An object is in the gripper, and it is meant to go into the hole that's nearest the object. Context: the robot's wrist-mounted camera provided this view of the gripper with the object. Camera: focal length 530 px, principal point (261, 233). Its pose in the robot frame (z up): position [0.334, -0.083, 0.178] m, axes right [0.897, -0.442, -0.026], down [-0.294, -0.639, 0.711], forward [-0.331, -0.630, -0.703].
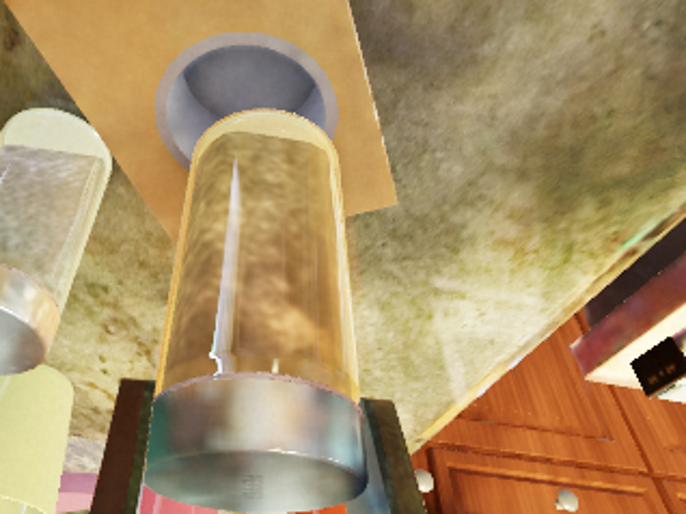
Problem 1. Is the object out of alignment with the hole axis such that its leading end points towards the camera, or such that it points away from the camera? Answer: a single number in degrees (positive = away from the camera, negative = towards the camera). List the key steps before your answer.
If it were straight, the object would be seen about 38° from end-on
It's seen about 43° from end-on
Its tail end leans 43 - 38 = 5° away from the camera, so its leading end points towards the camera
Answer: -5

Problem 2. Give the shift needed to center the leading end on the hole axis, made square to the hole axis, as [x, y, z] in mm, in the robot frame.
[0.4, 14.0, 0.0]

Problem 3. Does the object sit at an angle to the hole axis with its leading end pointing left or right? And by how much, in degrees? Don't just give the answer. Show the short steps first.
Leading end at (265, 163)
50 mm back along its center line: (260, 304)
If it were straight, that would be at (261, 293)
The difference has a component of 0.3 px left
At about 4.15 px/mm, that's 0.3 / 4.15 = 0.1 mm
Its tail end leans asin(0.1 / 50) = 0° that way
Answer: 0°

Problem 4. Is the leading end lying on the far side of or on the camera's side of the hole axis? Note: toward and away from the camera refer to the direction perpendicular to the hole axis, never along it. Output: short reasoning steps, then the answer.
Leading end at (265, 163), hole at (246, 120)
Gap along the axis ≈ 3.9 mm
Pushed straight in, it lands at (265, 155)
Its miss has a component of 34.2 px away from the camera
Scale that way ≈ 2.76 px/mm
Offset = 34.2 / 2.76 = 12.4 mm
Answer: Far side

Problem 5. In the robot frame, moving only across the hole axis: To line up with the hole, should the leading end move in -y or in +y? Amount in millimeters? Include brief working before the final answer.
Move right ≈ -6.5 mm, along [0.87, -0.49, 0.00]
Move away from the camera ≈ -12.4 mm, along [-0.49, -0.87, 0.00]
y: -6.5 × -0.49 + -12.4 × -0.87 = 14.0 mm
Answer: +y, 14.0 mm

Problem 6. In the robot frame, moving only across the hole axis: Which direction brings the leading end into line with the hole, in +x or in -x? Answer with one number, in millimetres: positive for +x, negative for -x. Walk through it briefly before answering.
Move right ≈ -6.5 mm, along [0.87, -0.49, 0.00]
Move away from the camera ≈ -12.4 mm, along [-0.49, -0.87, 0.00]
x: -6.5 × 0.87 + -12.4 × -0.49 = 0.4 mm
Answer: 0.4

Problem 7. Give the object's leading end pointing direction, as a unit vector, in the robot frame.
[0.04, 0.07, -1.00]
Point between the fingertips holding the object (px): (251, 407)
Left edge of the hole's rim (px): (166, 115)
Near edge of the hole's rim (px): (248, 44)
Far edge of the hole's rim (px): (243, 181)
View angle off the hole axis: 33°
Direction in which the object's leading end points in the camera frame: [0.03, -0.77, 0.64]
